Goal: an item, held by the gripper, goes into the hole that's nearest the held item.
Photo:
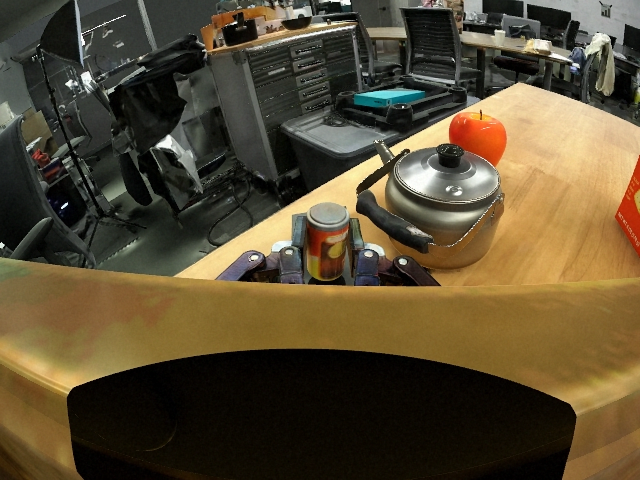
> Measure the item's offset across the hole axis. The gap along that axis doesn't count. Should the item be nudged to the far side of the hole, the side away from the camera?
No

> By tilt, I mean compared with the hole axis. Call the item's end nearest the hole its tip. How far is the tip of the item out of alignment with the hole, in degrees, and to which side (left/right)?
10 degrees, left

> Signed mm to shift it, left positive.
2 mm

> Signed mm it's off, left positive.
-2 mm
